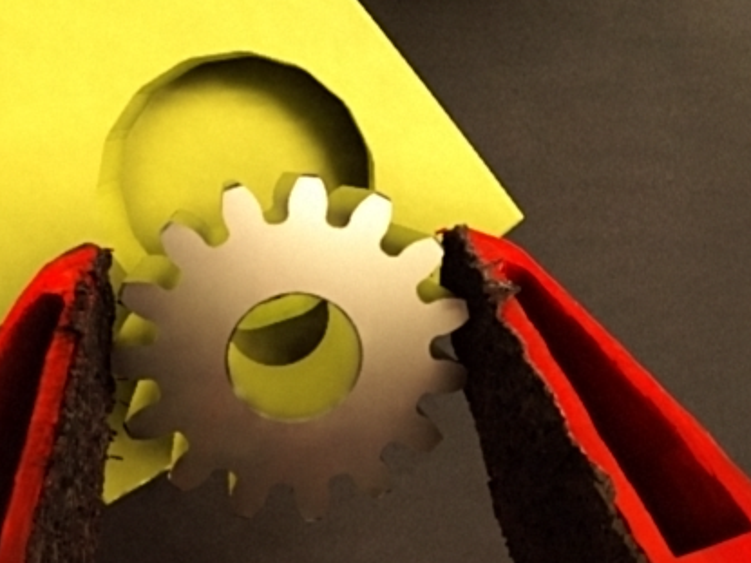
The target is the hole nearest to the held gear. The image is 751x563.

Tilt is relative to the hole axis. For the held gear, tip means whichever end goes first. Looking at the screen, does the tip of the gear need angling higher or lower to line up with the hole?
Higher
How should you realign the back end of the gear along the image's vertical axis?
Tilt it down
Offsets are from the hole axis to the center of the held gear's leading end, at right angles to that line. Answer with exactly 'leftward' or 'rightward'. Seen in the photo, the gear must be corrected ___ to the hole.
leftward
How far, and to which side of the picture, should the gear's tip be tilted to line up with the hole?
7.4° to the right
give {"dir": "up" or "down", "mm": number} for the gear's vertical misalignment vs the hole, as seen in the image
{"dir": "down", "mm": 17.3}
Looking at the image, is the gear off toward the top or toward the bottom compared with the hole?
It's off toward the bottom of the image.
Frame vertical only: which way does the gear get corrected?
Toward the top
